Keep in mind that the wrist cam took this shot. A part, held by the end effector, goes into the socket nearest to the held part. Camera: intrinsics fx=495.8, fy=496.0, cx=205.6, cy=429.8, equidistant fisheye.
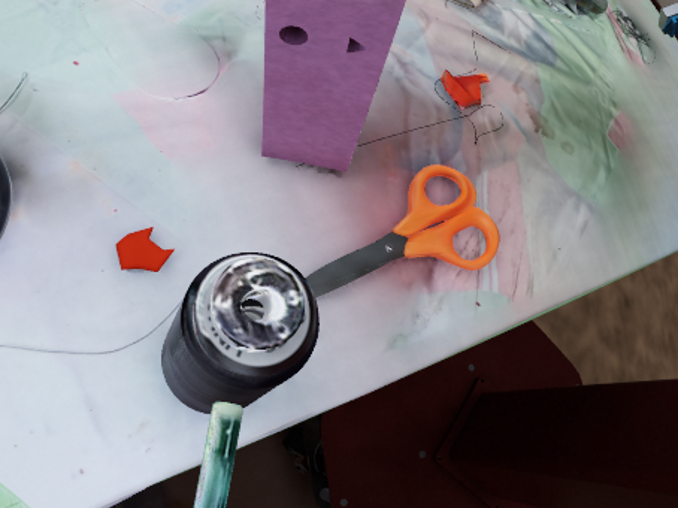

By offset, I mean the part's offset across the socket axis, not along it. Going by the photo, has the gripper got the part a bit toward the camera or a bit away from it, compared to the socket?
A bit toward the camera, 2.7 mm.
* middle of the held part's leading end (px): [228, 403]
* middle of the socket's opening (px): [293, 35]
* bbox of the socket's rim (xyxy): [279, 25, 308, 45]
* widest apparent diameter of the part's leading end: 32 px
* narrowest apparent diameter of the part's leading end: 2 px
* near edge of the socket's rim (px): [295, 26]
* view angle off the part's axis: 86.9°
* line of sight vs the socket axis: 44.0°
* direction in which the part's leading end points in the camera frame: [0.18, -0.98, -0.01]
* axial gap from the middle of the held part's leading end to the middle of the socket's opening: 137.7 mm
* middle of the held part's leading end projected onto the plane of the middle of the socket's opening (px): [296, 31]
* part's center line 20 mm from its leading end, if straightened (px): [215, 474]
